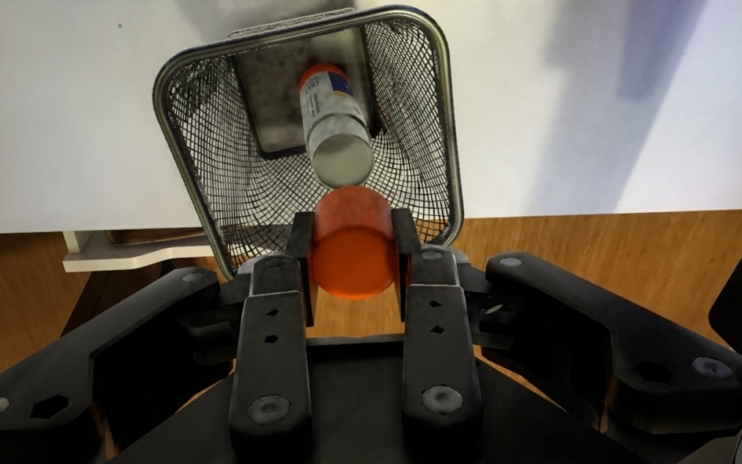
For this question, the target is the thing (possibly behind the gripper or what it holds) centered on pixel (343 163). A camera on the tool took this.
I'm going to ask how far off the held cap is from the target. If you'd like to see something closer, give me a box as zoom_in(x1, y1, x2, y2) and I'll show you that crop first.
zoom_in(240, 70, 460, 290)
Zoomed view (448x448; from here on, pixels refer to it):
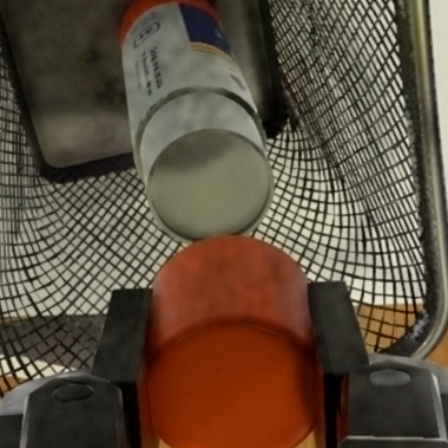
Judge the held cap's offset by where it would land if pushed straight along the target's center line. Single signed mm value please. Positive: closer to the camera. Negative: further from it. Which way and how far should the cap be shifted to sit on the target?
7.6
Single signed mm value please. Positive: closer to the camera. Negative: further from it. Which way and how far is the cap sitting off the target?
-7.6
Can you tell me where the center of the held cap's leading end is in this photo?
(231, 308)
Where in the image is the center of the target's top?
(211, 189)
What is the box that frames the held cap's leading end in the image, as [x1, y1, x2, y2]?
[147, 234, 314, 377]
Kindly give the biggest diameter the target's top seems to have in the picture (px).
129 px
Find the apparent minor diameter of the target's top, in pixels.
116 px
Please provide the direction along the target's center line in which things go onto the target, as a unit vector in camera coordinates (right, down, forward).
[-0.15, -0.52, 0.84]
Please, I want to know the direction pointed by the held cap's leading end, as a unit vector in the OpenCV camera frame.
[-0.05, -0.53, 0.84]
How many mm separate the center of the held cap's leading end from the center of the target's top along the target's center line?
30.5 mm
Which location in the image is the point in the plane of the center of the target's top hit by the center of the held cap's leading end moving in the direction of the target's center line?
(211, 227)
